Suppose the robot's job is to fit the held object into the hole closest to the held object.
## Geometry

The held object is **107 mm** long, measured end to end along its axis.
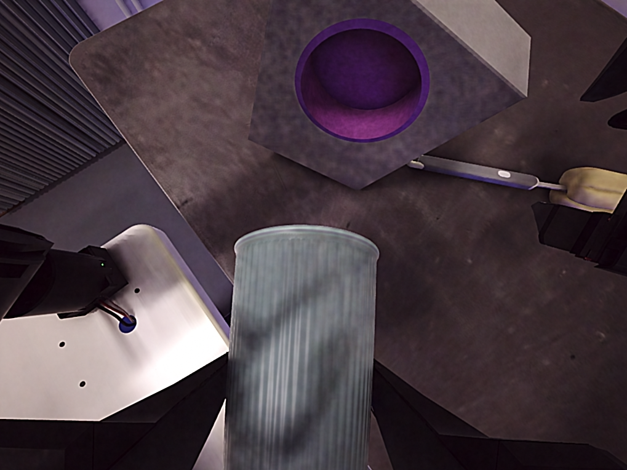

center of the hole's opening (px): (356, 97)
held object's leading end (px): (306, 255)
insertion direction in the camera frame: [0.27, -0.94, 0.22]
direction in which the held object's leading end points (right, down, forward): [0.04, -0.91, 0.40]
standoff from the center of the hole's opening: 0.1188 m
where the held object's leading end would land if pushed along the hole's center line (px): (351, 96)

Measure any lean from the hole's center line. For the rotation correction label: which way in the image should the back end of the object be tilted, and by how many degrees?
Left, 12°

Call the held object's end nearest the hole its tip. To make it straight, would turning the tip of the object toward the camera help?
Yes

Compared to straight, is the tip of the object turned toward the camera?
No

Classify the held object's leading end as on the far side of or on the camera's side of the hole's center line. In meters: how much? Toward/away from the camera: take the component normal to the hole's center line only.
far side, 0.0003 m
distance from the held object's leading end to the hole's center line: 0.0038 m
